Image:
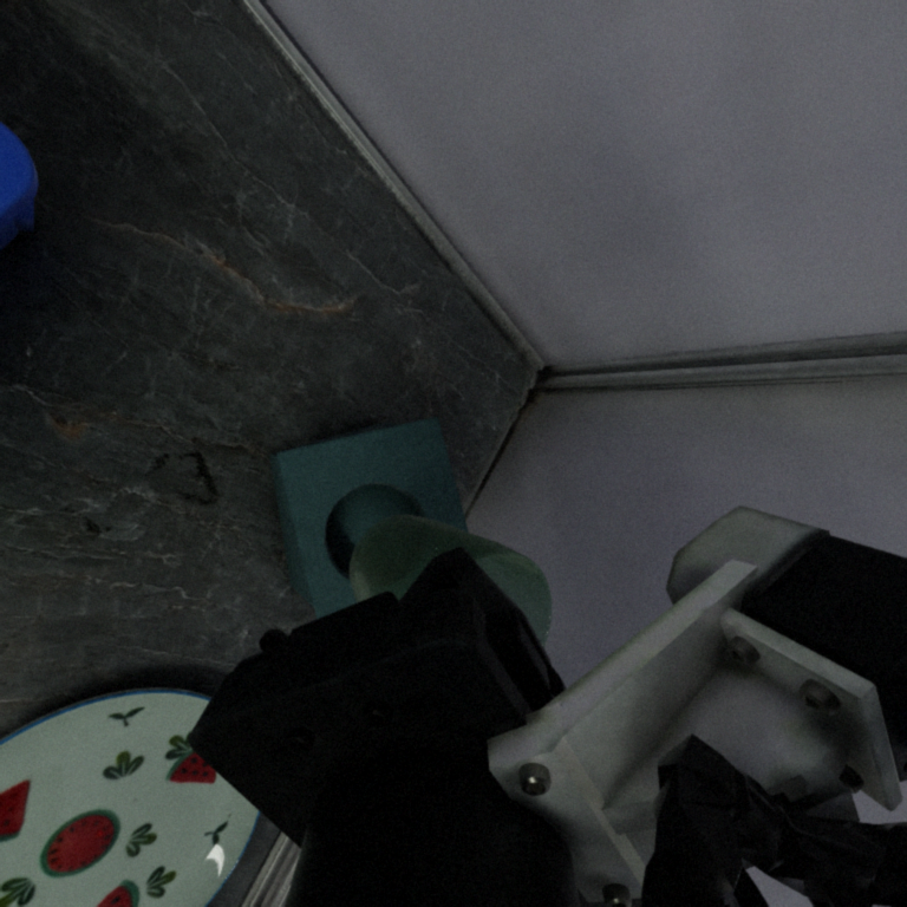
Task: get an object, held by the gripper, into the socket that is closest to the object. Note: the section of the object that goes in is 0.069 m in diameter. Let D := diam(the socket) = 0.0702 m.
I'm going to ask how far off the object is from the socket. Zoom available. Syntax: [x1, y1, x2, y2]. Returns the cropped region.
[240, 470, 500, 730]
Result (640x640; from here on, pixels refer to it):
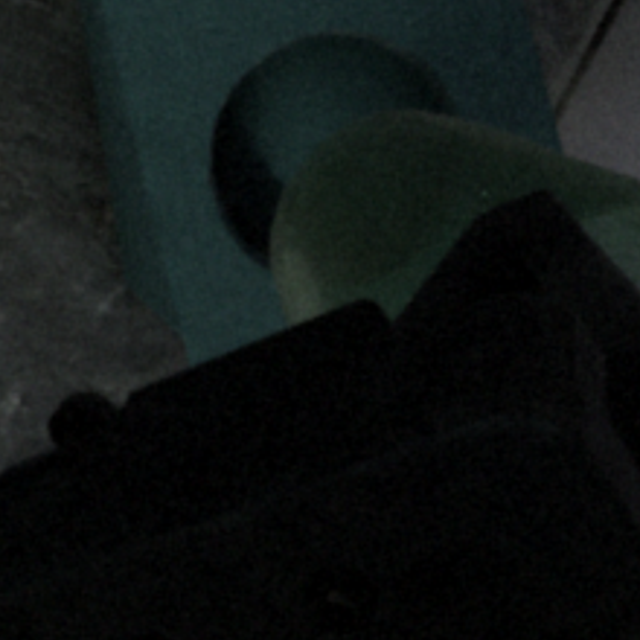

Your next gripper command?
Tilt the object's back end 19° to the left and 17° toward the top of the picture, pivoting on its leading end. Shift the object 8.7 mm to the left and 14.4 mm toward the top of the picture. Then slide it straight in.
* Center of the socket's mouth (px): (340, 157)
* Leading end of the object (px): (383, 222)
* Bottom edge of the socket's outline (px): (338, 289)
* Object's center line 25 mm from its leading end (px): (429, 264)
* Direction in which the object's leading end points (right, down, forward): [-0.53, -0.19, 0.83]

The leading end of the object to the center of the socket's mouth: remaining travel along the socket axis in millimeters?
Can't tell exactly when looking along the axis: probably 4 to 36 mm. A side view would help.
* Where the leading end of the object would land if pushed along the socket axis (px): (371, 209)
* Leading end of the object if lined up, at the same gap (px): (349, 164)
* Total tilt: 26°
